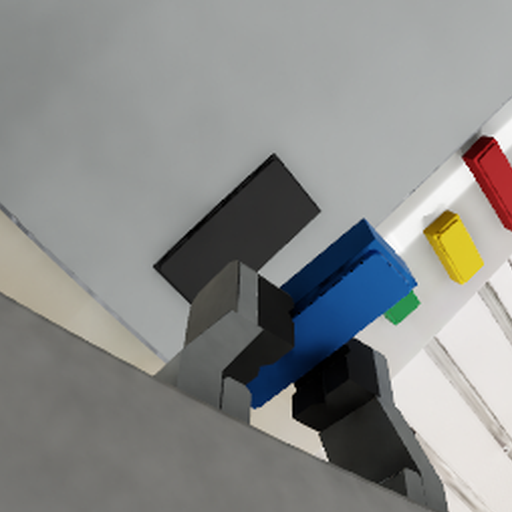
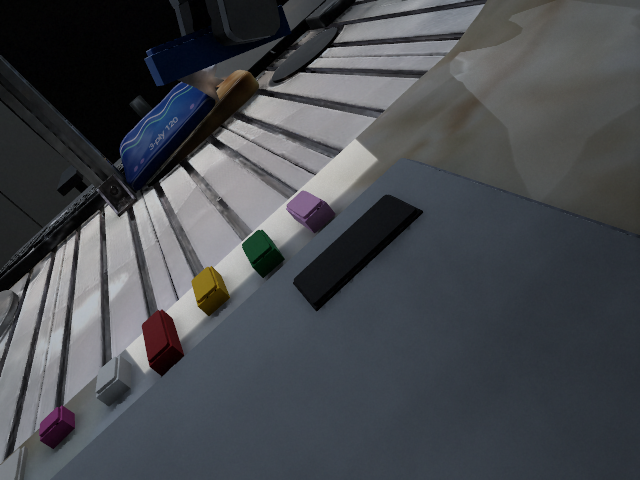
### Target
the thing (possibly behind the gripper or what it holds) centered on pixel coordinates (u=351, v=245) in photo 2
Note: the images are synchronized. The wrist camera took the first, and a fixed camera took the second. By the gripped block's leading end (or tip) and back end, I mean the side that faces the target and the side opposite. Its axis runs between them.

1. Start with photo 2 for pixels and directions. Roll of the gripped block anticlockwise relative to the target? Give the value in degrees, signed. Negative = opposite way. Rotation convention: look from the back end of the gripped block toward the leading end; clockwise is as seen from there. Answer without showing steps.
+6
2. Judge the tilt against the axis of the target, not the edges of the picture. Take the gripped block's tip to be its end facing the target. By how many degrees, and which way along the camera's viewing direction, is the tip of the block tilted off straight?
5° toward the camera
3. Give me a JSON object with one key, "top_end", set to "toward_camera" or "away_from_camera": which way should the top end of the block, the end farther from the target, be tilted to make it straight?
{"top_end": "toward_camera"}
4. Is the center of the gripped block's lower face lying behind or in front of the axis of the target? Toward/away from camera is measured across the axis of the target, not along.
In front
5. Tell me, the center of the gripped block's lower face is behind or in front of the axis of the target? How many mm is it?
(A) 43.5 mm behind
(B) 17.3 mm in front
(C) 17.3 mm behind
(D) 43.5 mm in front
B
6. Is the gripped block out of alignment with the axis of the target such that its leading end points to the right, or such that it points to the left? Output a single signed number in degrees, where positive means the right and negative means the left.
-18
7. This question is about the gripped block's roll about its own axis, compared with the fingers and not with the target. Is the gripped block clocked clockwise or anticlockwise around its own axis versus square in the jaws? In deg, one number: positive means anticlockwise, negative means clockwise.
-8
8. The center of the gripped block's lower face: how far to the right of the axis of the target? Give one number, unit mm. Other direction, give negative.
+7.3
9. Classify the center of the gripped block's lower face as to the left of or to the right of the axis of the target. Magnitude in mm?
7.3 mm right
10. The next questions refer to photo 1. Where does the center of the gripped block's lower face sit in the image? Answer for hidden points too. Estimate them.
(303, 306)
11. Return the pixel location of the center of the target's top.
(241, 239)
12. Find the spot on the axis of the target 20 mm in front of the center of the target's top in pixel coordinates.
(257, 252)
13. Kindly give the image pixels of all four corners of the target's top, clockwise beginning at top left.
(156, 268), (276, 156), (321, 212), (208, 319)
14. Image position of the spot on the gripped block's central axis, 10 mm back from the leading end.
(310, 333)
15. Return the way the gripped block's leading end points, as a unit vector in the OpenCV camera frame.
[-0.15, -0.55, 0.82]
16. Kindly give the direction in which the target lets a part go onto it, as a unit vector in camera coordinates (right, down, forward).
[-0.37, -0.33, 0.87]
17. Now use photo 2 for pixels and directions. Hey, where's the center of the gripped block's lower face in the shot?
(224, 59)
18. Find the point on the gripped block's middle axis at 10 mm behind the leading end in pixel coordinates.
(212, 30)
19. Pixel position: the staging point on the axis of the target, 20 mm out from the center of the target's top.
(326, 215)
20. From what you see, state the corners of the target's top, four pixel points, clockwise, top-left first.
(291, 279), (386, 193), (417, 208), (313, 305)
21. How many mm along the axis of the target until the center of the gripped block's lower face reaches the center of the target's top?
99.8 mm
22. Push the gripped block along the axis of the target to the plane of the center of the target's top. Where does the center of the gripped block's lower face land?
(377, 250)
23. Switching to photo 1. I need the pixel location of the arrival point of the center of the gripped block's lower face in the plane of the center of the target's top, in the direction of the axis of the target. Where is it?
(201, 215)
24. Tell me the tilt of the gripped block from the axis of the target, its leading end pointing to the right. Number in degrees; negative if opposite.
+12
